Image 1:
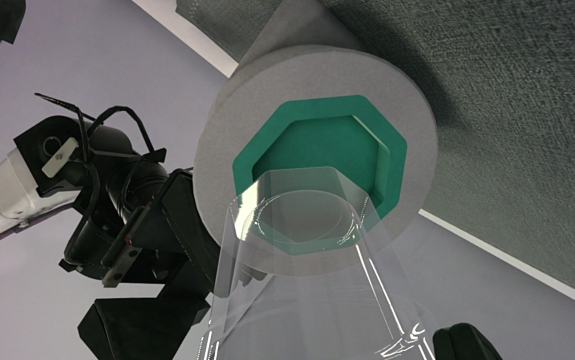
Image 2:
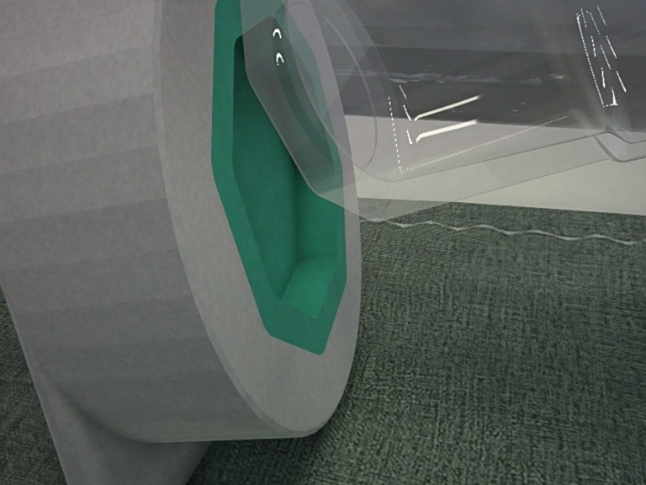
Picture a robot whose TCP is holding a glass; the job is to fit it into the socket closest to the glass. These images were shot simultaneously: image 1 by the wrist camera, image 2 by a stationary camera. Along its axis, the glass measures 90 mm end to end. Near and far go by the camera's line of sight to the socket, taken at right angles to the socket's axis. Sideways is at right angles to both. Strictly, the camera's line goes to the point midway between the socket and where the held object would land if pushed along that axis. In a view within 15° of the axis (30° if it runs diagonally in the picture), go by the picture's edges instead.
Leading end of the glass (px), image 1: (298, 217)
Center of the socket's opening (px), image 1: (323, 185)

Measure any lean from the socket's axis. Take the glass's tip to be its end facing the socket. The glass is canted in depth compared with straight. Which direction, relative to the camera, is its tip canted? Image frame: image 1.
Toward the camera

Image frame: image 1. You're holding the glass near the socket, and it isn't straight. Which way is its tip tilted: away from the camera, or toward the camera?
toward
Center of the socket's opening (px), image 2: (294, 169)
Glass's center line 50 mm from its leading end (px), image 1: (315, 331)
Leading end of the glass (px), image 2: (328, 86)
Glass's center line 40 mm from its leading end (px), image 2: (492, 7)
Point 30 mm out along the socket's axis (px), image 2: (418, 149)
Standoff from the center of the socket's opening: 12 mm
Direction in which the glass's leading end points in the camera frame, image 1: [-0.09, -0.69, 0.72]
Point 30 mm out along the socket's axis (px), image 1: (343, 220)
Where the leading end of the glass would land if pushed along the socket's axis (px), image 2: (281, 96)
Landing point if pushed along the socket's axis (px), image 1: (293, 204)

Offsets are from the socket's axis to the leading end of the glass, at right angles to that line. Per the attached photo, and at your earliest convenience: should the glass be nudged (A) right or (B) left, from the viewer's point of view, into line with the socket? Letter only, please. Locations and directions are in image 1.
A

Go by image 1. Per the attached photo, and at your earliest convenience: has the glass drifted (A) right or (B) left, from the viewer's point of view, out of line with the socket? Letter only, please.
B

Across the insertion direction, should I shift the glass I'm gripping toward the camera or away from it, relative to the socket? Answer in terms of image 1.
I should shift it toward the camera.

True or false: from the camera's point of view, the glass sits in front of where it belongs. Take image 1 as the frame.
False
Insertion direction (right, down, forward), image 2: [-0.95, 0.12, 0.29]

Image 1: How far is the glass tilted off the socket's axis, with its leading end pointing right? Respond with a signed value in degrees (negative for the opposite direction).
11

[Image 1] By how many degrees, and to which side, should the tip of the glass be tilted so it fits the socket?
11° to the left
